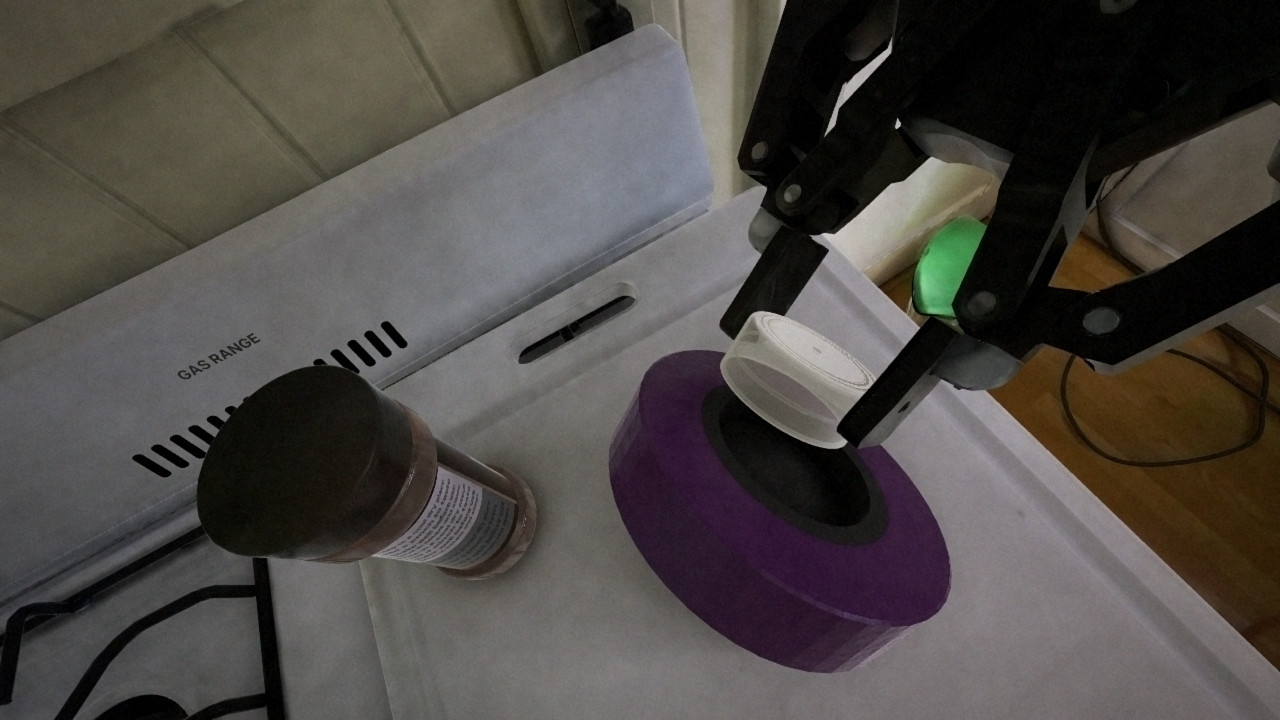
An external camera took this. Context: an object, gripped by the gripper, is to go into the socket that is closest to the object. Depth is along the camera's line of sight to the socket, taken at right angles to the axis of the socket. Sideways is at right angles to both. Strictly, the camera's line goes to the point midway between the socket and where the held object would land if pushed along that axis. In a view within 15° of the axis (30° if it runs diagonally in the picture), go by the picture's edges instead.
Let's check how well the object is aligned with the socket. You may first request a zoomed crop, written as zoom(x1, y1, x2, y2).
zoom(630, 220, 960, 550)
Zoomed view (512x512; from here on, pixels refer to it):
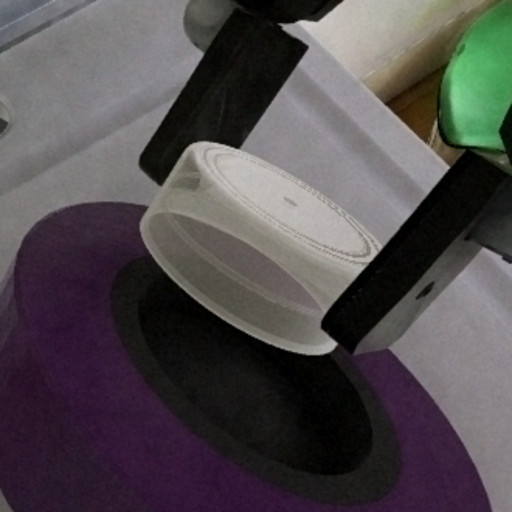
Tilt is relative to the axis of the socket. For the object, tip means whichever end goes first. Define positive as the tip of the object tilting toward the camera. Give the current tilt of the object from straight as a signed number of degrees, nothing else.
4
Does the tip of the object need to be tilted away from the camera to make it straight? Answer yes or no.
yes
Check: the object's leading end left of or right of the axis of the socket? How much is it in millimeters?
Left, 11.9 mm
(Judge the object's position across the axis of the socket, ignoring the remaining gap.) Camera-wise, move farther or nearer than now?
Nearer
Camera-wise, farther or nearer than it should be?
Farther
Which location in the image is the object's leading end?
(237, 276)
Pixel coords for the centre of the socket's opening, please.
(254, 361)
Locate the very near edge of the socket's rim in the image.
(213, 423)
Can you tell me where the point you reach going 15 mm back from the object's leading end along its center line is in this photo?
(280, 215)
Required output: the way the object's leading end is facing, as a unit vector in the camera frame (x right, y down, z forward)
[-0.43, 0.80, 0.43]
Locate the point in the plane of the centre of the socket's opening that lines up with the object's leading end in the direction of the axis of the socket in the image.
(222, 296)
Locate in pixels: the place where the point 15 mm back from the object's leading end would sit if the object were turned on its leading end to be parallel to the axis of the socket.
(280, 217)
